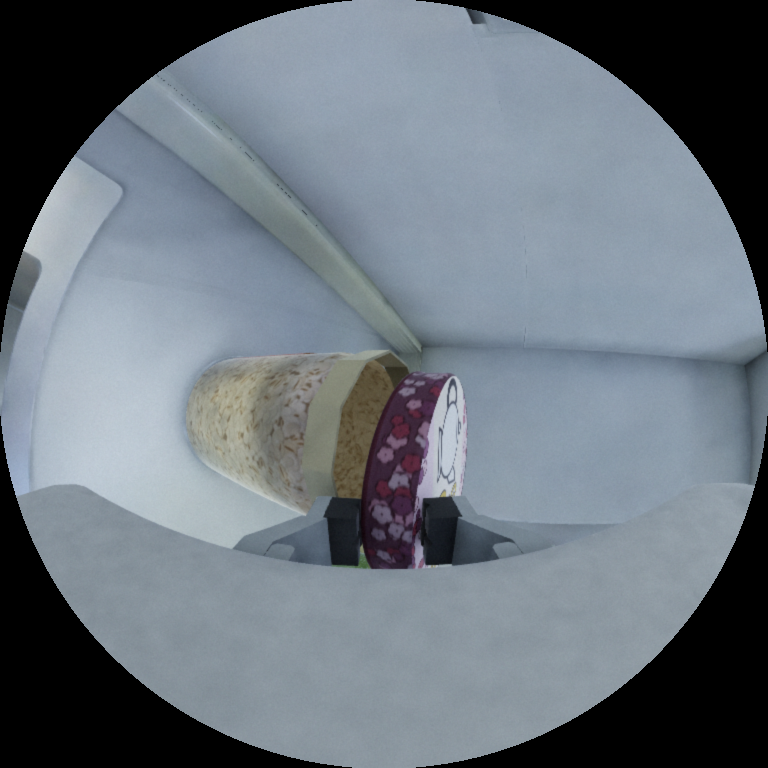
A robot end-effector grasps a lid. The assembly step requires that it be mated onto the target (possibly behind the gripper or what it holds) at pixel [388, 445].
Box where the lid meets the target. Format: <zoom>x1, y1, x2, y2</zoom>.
<zoom>180, 210, 640, 670</zoom>
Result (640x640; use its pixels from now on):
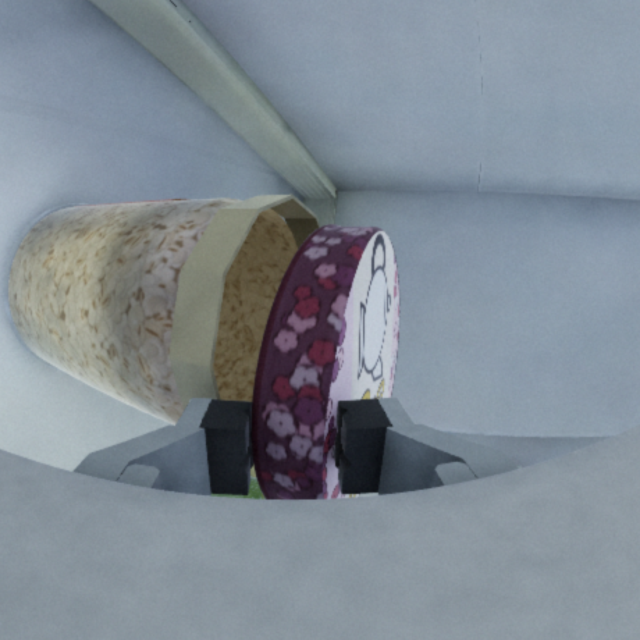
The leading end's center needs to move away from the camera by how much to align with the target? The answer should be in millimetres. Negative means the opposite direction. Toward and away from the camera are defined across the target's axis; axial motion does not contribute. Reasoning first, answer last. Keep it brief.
Leading end at (324, 370), target at (290, 327)
Gap along the axis ≈ 14.1 mm
Pushed straight on, it lands at (289, 364)
Its miss has a component of 5.1 px farther from the camera
Scale that way ≈ 1.1 px/mm
Offset = 5.1 / 1.1 = 4.6 mm
Answer: -4.6
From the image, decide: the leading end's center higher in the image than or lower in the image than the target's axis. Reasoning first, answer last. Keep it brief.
Leading end at (324, 370), target at (290, 327)
Gap along the axis ≈ 14.1 mm
Pushed straight on, it lands at (289, 364)
Its miss has a component of 36.5 px down in the image
Scale that way ≈ 2.7 px/mm
Offset = 36.5 / 2.7 = 13.5 mm
Answer: Lower
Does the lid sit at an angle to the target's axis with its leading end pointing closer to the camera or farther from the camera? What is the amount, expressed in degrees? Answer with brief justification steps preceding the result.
Leading end at (324, 370)
10 mm back along its center line: (351, 374)
If it were straight, that would be at (351, 374)
The difference has a component of 0.1 px closer to the camera
At about 0.69 px/mm, that's 0.1 / 0.69 = 0.1 mm
Its tail end leans asin(0.1 / 10) = 1° that way, so its leading end points farther from the camera
Answer: Farther, 1 deg
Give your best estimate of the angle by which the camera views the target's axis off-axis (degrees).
66 deg
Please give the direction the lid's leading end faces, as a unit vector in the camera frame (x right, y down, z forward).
[-0.89, -0.02, 0.45]
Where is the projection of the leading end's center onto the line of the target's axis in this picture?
(326, 332)
